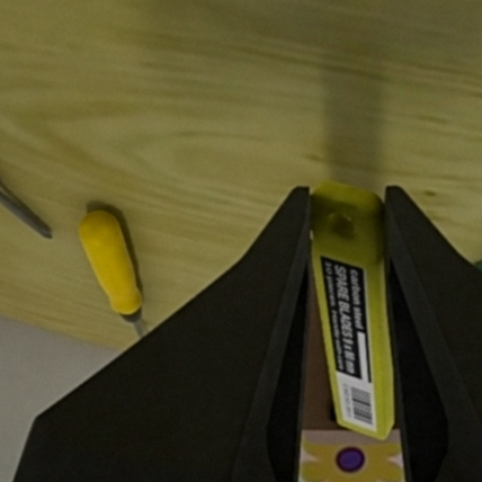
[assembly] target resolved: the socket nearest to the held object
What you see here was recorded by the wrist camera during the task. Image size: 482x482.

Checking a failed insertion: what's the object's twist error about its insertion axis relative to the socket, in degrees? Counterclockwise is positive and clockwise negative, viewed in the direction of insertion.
-25°

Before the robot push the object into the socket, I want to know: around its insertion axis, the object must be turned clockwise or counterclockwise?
Counterclockwise

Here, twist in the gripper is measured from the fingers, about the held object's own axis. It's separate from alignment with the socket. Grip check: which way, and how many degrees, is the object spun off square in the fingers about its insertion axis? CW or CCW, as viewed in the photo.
CW 27°

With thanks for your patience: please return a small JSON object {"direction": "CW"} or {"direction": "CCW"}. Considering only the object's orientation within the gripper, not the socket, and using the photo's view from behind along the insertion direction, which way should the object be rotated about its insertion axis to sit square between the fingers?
{"direction": "CCW"}

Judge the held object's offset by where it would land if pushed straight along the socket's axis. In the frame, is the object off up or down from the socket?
down

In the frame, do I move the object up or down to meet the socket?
up

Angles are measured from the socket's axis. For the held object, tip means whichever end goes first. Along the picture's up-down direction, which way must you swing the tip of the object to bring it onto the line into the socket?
Upward

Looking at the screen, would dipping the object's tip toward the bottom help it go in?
No

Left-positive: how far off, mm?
-4 mm
